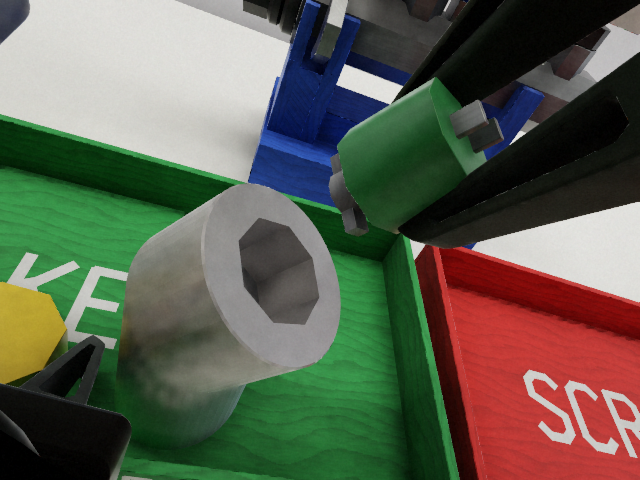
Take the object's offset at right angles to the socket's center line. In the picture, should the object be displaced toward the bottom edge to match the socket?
Yes
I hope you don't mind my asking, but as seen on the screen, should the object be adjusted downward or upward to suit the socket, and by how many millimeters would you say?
Downward, 11.2 mm
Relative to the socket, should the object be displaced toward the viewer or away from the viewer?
Toward the viewer
